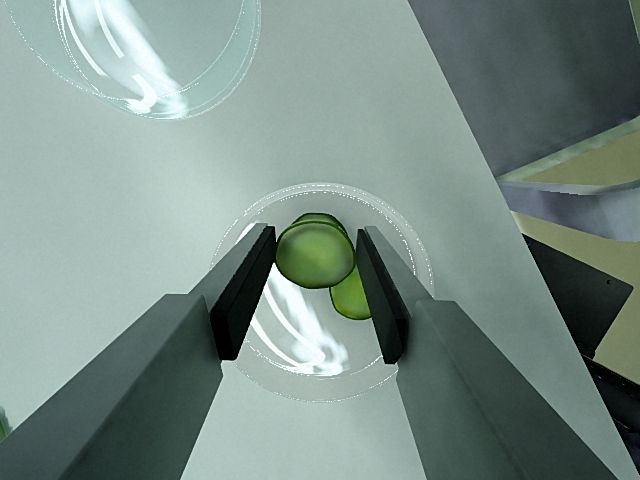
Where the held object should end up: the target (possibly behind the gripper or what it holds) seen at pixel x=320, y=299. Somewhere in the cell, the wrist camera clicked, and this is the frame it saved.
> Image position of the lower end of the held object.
[316, 253]
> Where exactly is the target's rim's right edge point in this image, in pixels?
[430, 299]
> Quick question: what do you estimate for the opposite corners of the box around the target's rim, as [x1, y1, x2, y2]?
[210, 186, 430, 400]
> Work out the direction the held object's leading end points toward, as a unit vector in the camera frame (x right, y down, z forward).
[0.01, -0.49, 0.87]
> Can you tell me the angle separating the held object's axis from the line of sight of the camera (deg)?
33 degrees
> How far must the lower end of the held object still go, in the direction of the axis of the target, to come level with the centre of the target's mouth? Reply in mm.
14.0 mm
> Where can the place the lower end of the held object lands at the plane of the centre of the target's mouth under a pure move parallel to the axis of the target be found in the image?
[317, 248]
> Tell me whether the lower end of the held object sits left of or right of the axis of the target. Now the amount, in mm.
left, 1.6 mm
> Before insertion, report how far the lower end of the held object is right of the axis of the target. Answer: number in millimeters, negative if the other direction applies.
-1.6
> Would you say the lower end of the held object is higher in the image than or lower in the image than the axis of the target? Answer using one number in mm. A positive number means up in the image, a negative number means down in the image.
23.7
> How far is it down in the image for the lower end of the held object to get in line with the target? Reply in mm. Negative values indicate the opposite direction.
23.7
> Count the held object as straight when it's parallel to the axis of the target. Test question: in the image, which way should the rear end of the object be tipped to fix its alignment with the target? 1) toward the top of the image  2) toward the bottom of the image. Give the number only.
1
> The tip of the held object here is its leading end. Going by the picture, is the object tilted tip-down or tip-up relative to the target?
tip-up
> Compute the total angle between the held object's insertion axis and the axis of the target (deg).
23 degrees
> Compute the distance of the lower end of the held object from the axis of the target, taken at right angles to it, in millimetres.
23.7 mm
